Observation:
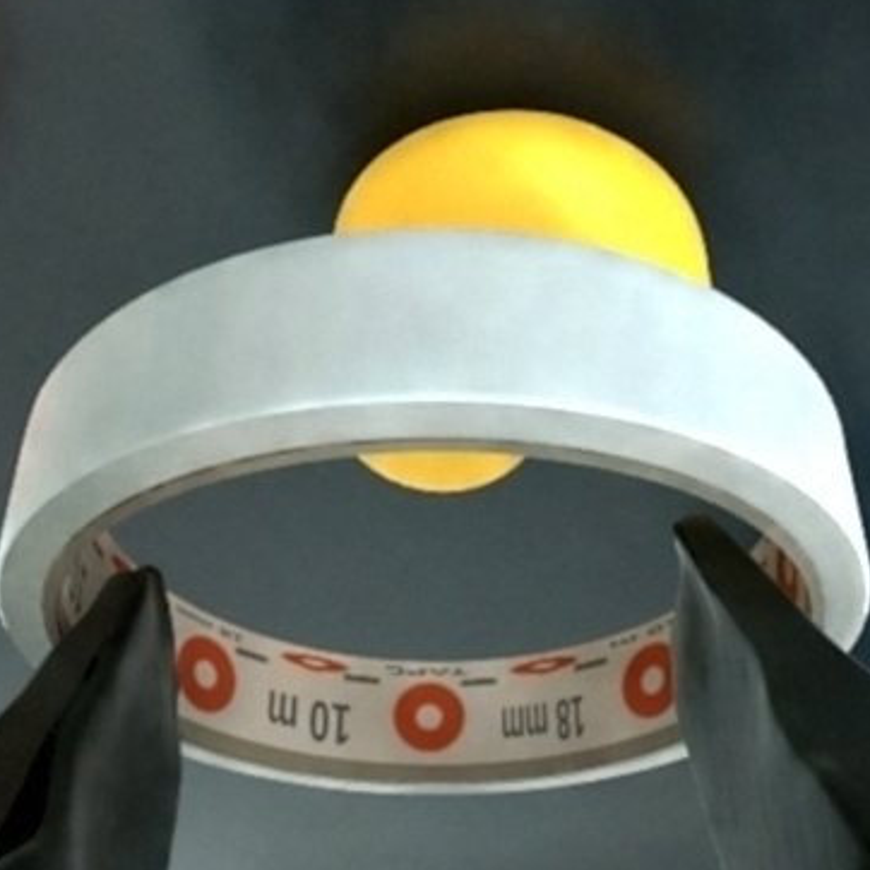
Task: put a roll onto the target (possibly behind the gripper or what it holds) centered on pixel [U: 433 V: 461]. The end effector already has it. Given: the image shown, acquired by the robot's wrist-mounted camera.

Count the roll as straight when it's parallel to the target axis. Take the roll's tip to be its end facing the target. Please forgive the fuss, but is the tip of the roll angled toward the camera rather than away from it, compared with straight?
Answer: Yes
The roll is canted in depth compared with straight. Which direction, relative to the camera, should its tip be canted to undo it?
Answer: Away from the camera
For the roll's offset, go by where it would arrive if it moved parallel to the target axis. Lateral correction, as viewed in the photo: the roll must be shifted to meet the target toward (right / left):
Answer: Left
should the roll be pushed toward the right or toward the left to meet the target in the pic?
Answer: toward the left
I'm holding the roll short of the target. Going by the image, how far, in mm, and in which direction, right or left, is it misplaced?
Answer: 0.6 mm, right
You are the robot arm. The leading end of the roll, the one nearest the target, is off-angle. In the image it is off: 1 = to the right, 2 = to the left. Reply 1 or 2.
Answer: 2
